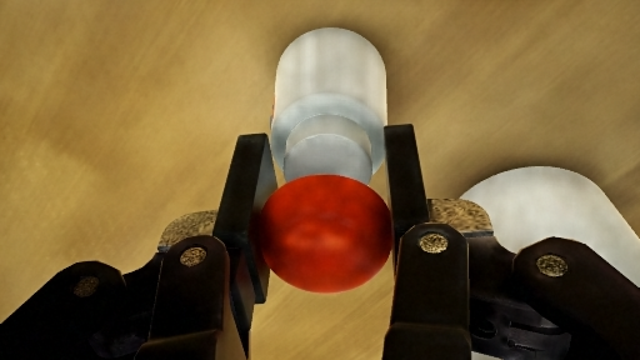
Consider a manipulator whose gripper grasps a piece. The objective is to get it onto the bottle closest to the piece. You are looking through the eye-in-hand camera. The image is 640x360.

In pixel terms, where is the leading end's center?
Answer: [325, 225]
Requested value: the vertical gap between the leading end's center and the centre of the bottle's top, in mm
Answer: 16.4 mm
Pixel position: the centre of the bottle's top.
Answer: [327, 173]
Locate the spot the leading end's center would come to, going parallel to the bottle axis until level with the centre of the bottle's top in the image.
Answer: [327, 181]
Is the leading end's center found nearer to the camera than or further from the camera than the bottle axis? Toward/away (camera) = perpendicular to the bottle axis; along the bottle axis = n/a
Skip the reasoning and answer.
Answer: Further
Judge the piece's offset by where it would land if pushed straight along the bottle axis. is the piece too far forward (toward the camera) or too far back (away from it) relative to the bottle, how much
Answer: too far back, 2.4 mm
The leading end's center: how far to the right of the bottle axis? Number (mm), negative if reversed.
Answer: +0.1
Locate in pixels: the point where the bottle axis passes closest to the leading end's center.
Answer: [325, 217]
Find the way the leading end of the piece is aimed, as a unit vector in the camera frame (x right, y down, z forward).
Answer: [0.04, -0.62, 0.79]
